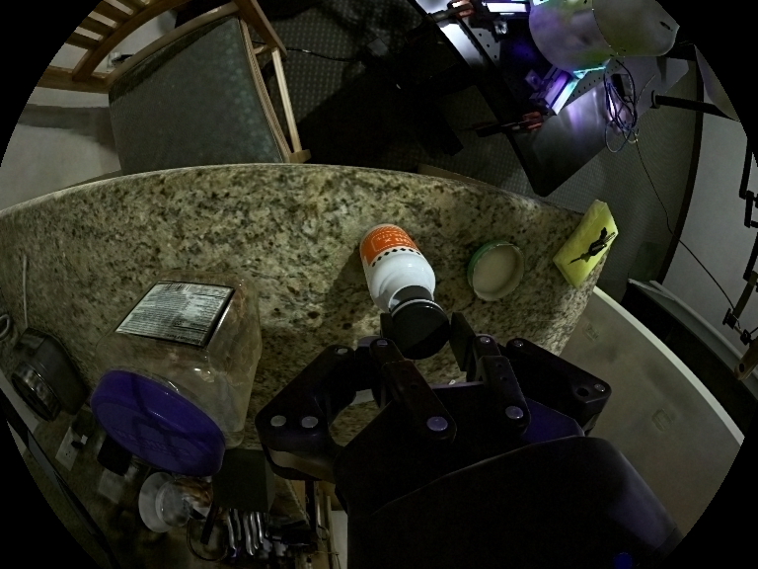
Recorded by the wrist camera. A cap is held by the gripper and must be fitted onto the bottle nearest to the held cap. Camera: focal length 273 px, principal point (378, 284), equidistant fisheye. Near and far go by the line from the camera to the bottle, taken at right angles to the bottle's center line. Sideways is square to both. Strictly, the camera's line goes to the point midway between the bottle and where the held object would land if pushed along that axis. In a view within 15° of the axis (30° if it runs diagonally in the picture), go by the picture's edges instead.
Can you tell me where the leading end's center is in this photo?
(416, 324)
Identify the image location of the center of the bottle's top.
(411, 304)
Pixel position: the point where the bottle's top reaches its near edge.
(403, 285)
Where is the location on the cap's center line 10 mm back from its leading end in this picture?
(418, 331)
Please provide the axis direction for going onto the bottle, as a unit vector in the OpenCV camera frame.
[-0.16, -0.49, 0.86]
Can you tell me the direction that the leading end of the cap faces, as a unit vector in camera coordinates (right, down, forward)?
[-0.06, -0.29, 0.96]
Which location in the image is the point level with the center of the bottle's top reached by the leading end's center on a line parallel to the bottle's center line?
(412, 317)
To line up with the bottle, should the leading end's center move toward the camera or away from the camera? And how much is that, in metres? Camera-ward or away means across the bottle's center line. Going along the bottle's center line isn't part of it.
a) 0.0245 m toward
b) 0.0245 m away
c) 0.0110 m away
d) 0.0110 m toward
d
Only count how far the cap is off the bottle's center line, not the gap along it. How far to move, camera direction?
11.0 mm toward the camera.
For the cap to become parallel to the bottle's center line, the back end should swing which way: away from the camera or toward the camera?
away
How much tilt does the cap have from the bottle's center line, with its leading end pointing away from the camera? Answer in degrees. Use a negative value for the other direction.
14
